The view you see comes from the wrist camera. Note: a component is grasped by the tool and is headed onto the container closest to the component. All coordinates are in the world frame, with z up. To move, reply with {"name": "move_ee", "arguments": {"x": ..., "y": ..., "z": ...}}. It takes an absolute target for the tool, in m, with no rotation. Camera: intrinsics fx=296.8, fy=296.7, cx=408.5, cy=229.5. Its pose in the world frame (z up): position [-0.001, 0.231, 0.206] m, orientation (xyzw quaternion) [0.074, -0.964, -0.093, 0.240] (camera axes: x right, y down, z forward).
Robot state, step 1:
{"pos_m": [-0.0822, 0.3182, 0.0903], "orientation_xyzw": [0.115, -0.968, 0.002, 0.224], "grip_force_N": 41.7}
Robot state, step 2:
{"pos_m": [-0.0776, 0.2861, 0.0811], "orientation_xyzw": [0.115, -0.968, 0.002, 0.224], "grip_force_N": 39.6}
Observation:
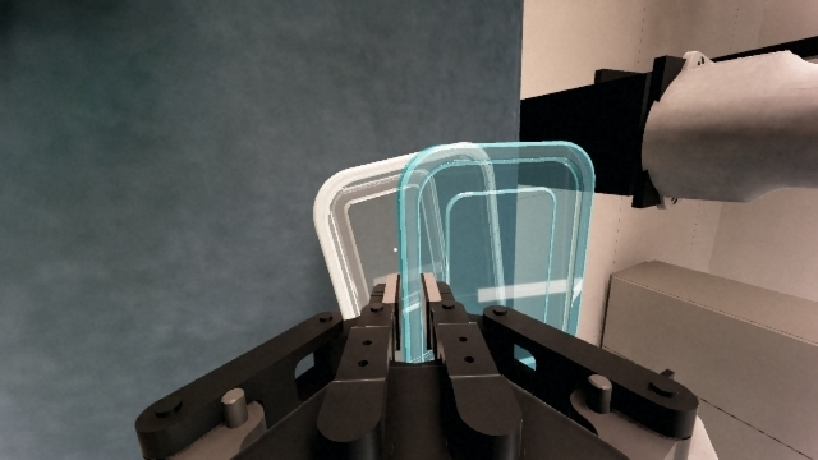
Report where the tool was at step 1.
[-0.0822, 0.3182, 0.0903]
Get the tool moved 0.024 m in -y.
{"name": "move_ee", "arguments": {"x": -0.0776, "y": 0.2621, "z": 0.0811}}
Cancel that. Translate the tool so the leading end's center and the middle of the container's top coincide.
{"name": "move_ee", "arguments": {"x": -0.0477, "y": 0.2963, "z": 0.0582}}
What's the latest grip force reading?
39.6 N
